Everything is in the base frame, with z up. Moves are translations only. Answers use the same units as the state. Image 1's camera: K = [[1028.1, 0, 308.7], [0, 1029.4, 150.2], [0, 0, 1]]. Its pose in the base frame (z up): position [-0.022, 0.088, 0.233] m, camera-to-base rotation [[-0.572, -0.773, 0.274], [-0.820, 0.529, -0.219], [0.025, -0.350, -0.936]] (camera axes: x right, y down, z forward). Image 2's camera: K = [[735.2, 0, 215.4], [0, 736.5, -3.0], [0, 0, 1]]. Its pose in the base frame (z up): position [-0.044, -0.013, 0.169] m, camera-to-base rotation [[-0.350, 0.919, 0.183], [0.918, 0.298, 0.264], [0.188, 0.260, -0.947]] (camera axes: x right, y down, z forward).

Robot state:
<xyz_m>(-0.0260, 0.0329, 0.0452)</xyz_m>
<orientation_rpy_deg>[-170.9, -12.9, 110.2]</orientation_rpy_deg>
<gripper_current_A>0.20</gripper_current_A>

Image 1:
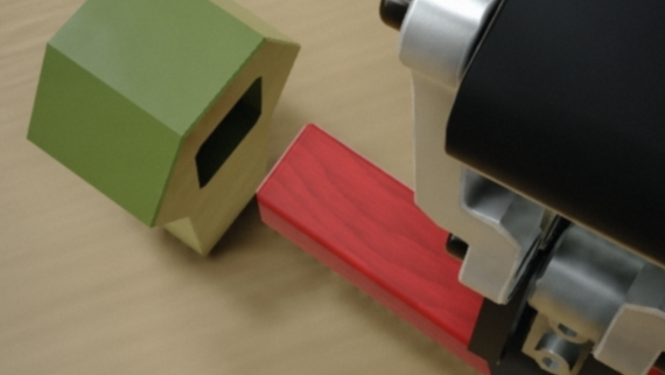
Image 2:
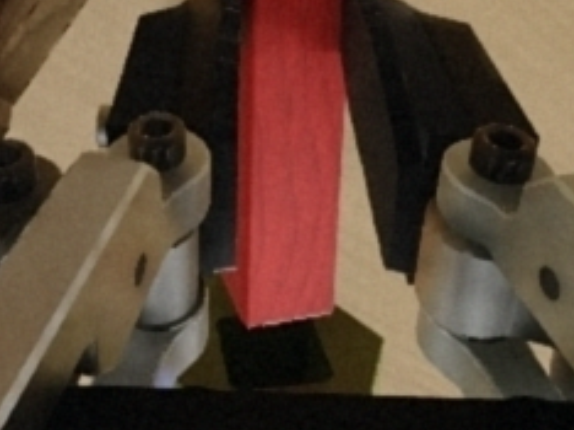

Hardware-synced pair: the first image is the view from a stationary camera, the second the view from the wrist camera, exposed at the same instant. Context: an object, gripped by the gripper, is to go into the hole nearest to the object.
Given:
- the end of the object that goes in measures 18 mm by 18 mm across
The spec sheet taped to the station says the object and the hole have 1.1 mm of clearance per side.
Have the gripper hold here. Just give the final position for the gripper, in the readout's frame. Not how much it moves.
(-0.0260, 0.0329, 0.0452)
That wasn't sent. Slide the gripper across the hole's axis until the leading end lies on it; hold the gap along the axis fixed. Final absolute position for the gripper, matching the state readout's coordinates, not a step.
(-0.0260, 0.0329, 0.0451)
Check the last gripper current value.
0.20 A
